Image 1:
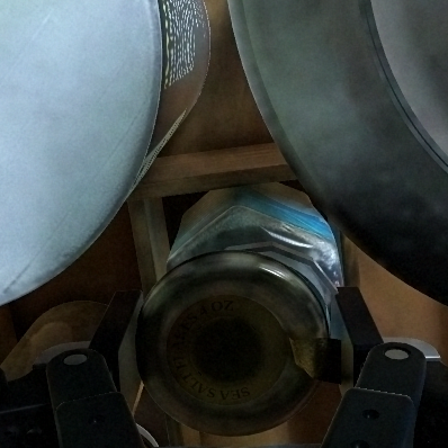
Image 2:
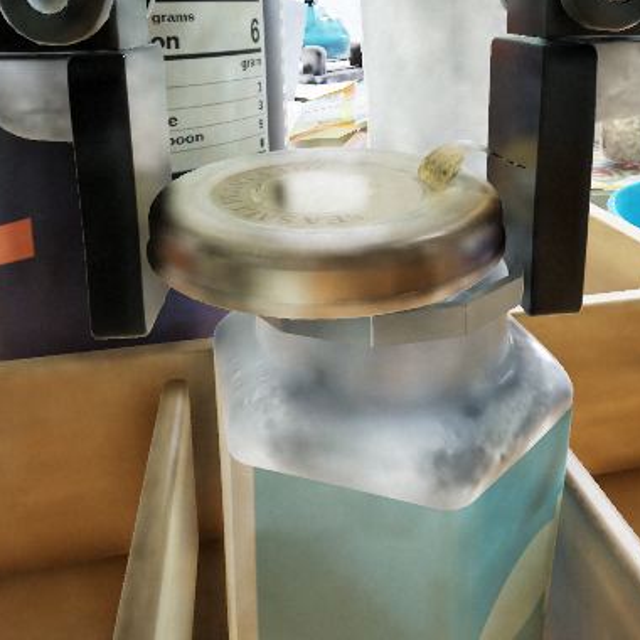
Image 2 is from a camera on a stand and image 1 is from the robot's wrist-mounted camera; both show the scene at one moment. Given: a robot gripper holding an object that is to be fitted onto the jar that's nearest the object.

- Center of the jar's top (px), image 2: [375, 242]
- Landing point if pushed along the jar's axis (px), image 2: [327, 251]
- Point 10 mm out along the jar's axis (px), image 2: [375, 177]
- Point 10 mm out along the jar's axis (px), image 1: [261, 342]
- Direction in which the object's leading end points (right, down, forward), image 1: [-0.01, -0.25, 0.97]
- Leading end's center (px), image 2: [326, 231]
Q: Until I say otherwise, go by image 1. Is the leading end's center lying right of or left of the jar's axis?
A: Left
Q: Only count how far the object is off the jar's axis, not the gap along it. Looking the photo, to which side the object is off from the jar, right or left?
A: Left
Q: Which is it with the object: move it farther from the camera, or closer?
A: Move it closer to the camera, 3 mm.
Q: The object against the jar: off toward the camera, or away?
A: away
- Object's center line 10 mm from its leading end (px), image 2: [325, 164]
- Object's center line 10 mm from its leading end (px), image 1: [231, 359]
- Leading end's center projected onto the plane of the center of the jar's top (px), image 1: [232, 335]
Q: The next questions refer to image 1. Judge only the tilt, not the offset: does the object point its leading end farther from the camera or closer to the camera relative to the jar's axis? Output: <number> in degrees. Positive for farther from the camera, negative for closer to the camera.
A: 0
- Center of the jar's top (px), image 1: [260, 325]
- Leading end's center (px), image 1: [232, 340]
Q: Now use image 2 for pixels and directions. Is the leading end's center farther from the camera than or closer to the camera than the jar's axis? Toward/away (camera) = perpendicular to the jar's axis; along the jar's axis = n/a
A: Closer
